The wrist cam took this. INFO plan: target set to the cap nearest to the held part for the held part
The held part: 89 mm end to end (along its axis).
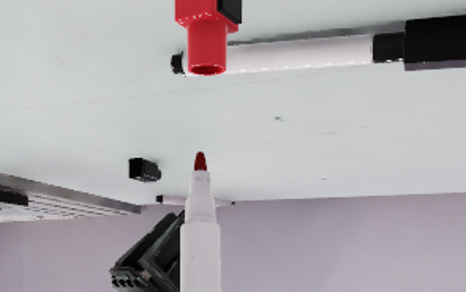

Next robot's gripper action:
Swing the held part's back end 12.6° farther from the camera, pivoting on its leading end. Move the held part 1.5 mm right. Then guide it straight in.
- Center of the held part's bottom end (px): (200, 152)
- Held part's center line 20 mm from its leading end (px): (200, 234)
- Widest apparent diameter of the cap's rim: 31 px
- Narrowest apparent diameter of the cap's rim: 10 px
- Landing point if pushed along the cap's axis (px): (200, 70)
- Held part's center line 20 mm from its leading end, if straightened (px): (200, 237)
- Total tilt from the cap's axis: 12.6°
